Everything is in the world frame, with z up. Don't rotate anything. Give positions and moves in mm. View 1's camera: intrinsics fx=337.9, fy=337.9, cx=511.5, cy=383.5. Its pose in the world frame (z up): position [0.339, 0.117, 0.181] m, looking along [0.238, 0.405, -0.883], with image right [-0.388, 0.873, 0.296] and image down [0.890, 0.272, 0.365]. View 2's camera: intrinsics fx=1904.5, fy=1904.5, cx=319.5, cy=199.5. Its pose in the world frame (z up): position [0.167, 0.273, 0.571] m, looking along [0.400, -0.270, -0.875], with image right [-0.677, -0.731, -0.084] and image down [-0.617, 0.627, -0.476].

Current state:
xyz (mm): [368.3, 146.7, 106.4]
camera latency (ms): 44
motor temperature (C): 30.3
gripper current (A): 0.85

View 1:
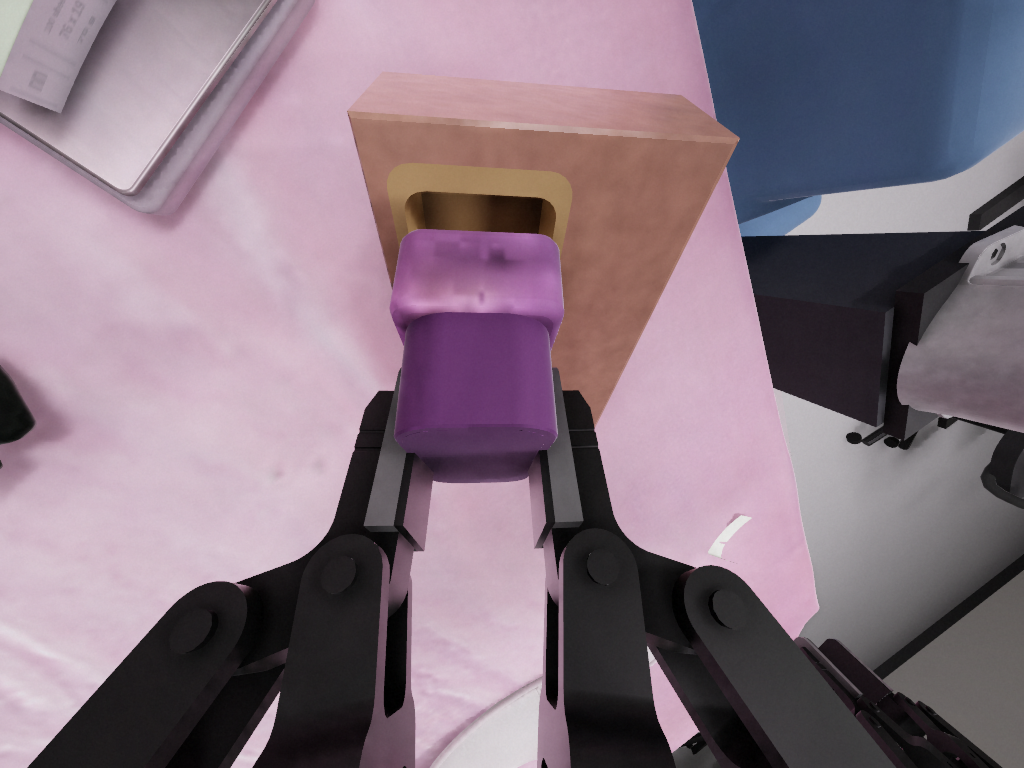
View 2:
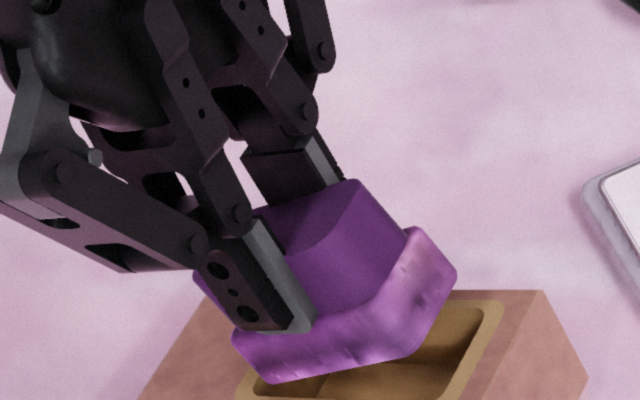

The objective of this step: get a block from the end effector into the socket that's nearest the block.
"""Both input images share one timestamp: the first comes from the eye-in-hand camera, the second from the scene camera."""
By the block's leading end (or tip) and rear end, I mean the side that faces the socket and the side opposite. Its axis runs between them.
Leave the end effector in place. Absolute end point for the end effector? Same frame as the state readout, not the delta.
[368.3, 146.7, 106.4]
